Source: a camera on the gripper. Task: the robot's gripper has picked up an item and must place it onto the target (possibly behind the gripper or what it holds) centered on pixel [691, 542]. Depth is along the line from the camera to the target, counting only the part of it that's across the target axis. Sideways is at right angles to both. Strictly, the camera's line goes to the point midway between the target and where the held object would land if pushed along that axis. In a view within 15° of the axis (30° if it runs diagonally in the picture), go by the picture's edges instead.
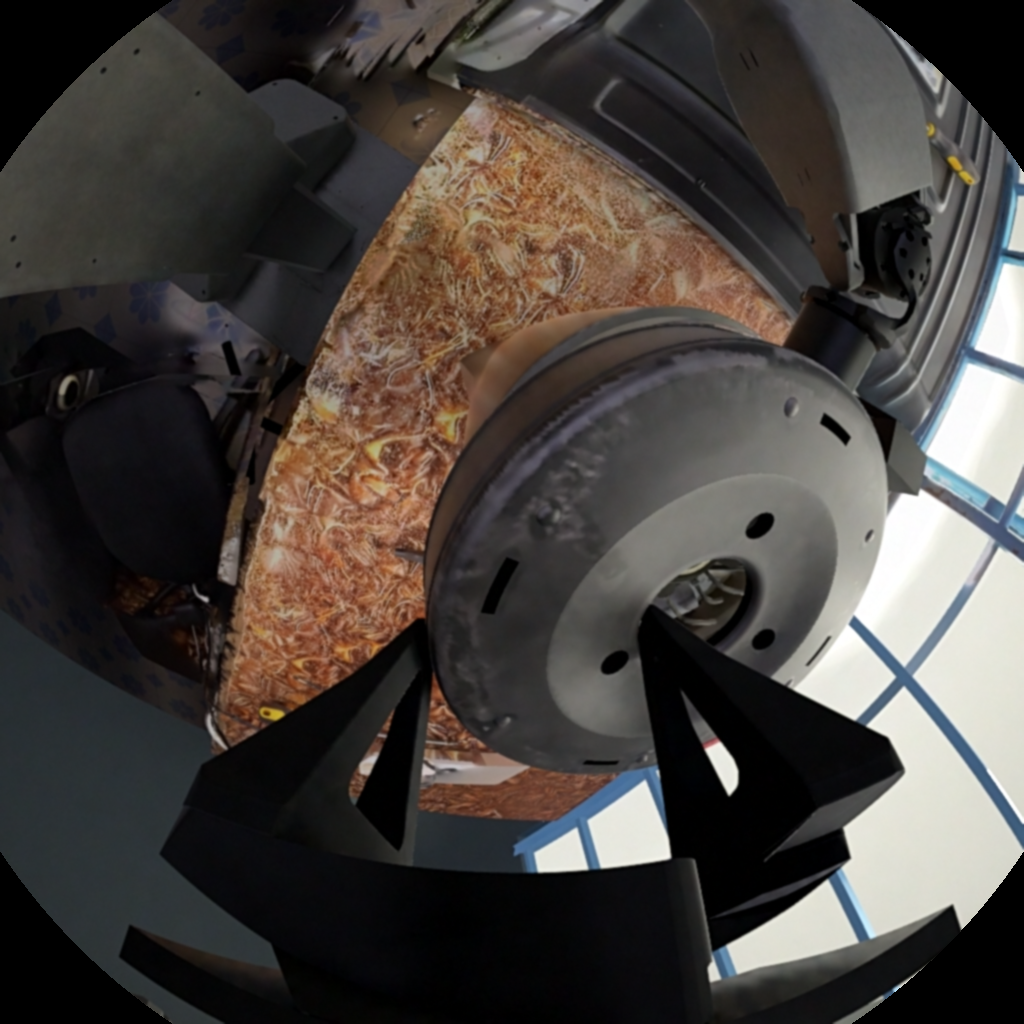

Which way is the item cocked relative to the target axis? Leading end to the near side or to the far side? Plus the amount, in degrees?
Far side, 1 deg
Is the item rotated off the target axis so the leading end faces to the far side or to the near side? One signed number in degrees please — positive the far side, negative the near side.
+1
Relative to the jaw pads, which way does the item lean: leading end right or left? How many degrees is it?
Left, 9 deg
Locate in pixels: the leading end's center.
[668, 573]
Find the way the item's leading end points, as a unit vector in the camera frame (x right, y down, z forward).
[-0.13, -0.44, 0.89]
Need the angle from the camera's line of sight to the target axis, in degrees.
45 deg
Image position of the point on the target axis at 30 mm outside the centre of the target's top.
[739, 596]
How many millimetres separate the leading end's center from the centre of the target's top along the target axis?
7.1 mm
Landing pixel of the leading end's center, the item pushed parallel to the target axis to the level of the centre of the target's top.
[659, 561]
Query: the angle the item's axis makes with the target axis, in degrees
1 deg
